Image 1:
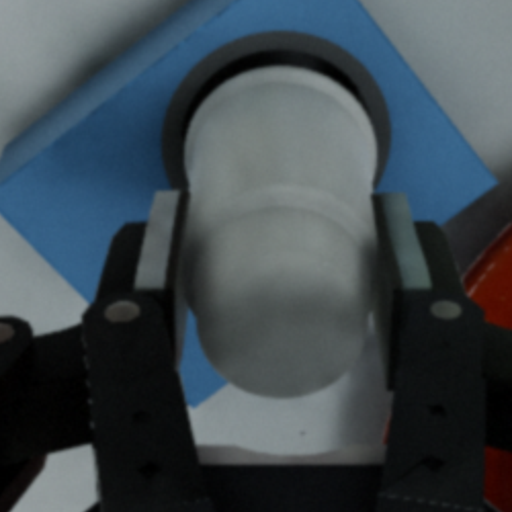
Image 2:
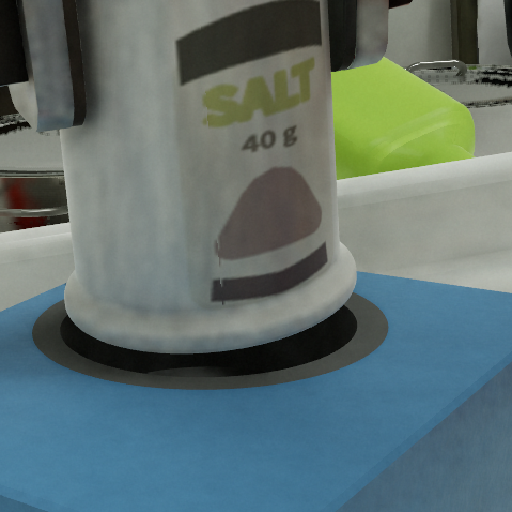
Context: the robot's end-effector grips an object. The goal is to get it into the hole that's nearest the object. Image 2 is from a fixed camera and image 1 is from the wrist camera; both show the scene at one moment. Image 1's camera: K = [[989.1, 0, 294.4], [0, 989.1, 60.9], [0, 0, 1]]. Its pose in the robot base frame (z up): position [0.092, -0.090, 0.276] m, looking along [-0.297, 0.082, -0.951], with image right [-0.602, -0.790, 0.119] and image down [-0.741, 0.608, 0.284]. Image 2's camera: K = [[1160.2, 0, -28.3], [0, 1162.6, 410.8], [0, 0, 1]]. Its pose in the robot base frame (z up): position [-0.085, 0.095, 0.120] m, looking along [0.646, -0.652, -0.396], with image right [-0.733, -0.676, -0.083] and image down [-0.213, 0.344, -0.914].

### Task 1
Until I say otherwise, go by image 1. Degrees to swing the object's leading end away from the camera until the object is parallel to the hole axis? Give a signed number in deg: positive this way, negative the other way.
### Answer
2

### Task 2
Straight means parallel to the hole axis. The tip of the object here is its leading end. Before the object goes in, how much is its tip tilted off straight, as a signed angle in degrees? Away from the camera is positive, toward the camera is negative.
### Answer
-2°
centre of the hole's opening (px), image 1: [277, 142]
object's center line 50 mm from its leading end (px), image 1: [281, 270]
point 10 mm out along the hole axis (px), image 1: [282, 158]
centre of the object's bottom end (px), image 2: [207, 291]
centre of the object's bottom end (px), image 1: [280, 153]
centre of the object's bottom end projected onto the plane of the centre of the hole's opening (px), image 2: [207, 323]

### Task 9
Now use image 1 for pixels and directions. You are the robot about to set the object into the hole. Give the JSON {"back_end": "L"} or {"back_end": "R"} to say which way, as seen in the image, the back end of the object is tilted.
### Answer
{"back_end": "L"}
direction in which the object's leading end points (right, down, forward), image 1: [-0.02, -0.35, 0.94]
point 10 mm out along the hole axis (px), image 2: [204, 261]
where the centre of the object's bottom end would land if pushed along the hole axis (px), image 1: [278, 145]
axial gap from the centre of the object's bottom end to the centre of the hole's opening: 5 mm
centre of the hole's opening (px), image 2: [205, 322]

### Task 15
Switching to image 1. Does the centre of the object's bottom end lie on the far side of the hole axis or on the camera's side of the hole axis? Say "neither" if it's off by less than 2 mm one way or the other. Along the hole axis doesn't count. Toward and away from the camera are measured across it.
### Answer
neither

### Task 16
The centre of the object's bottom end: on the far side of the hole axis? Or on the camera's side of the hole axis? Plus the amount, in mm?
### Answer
far side, 1 mm
